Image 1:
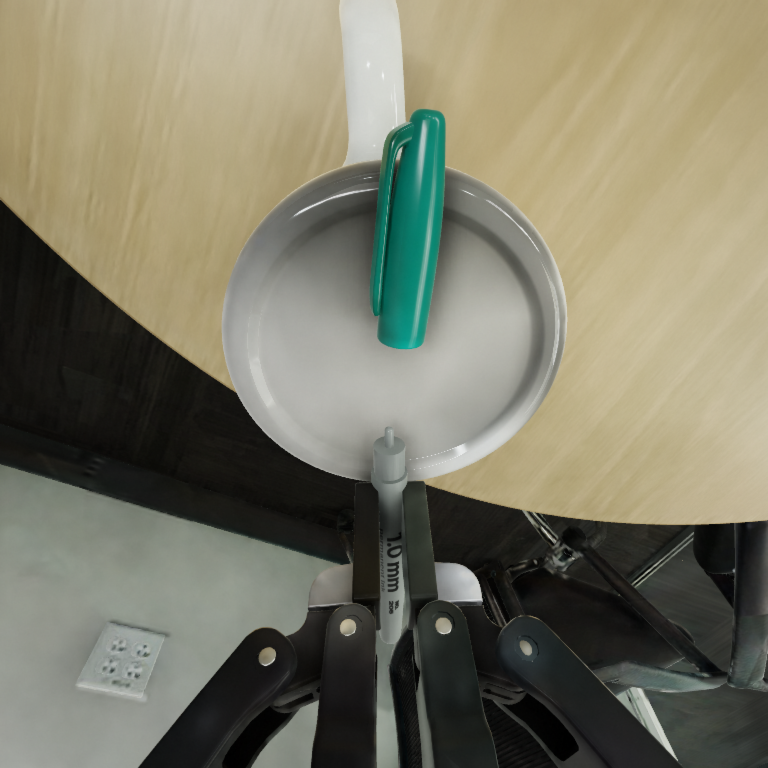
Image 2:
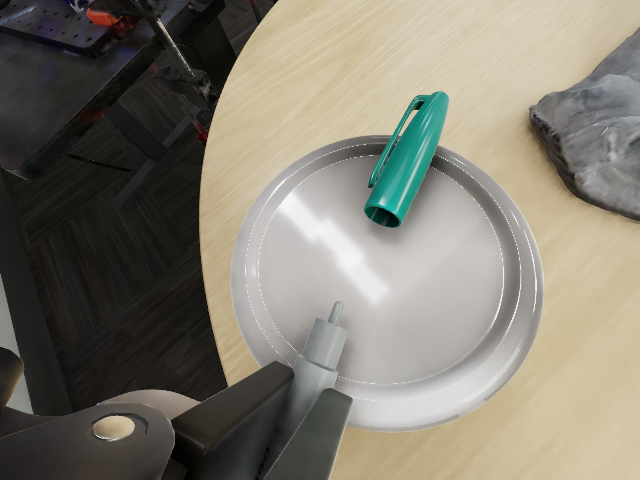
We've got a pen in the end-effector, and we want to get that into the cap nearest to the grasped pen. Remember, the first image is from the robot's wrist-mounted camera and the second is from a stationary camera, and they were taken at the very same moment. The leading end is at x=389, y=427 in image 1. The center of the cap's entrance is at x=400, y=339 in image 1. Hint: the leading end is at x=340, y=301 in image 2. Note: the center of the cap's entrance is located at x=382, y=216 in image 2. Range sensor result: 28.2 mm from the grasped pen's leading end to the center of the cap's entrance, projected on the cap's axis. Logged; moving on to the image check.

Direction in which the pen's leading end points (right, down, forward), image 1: [-0.01, -0.87, -0.50]
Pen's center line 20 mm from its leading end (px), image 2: x=313, y=376
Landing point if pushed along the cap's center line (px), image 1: x=399, y=339
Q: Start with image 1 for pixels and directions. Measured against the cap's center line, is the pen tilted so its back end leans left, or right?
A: Right
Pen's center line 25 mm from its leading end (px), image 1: x=389, y=491
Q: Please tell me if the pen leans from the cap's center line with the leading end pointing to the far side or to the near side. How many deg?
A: 0.4° to the far side
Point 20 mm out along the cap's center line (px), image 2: x=353, y=275
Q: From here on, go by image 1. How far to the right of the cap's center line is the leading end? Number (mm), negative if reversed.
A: -0.2
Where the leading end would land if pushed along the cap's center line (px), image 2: x=381, y=216
